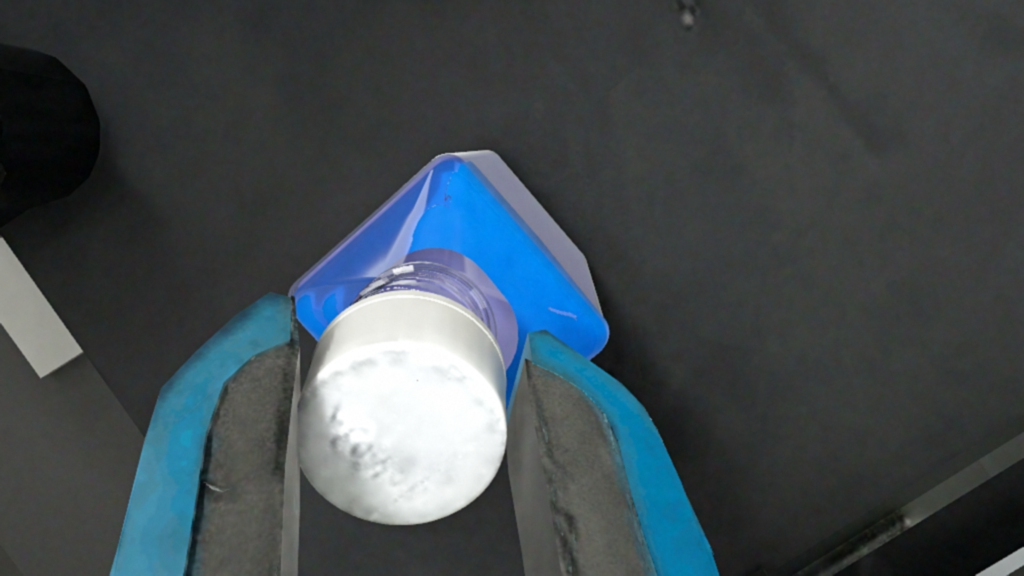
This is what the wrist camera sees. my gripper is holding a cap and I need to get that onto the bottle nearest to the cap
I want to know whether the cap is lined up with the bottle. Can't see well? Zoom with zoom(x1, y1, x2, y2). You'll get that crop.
zoom(200, 190, 520, 510)
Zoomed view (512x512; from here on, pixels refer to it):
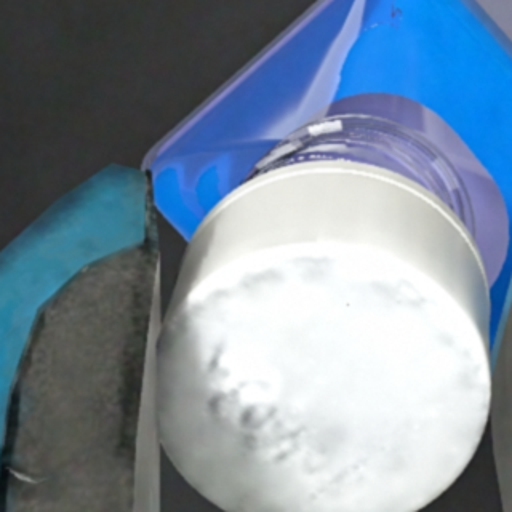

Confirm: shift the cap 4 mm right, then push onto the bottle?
No. That move goes the wrong way. Tilt the cap's tail end 6° left and 11° up in the image, pivoting on its leading end. Shift the cap 4 mm left. Then slide it straight on.

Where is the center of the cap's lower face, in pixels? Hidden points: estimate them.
(334, 303)

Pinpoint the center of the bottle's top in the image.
(327, 264)

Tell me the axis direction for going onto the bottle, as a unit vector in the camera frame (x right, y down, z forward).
[0.05, -0.18, 0.98]

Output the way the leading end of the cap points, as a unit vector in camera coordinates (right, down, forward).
[-0.05, -0.36, 0.93]

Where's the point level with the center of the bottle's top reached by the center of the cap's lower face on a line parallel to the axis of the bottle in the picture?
(356, 268)

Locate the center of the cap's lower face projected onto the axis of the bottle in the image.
(302, 299)
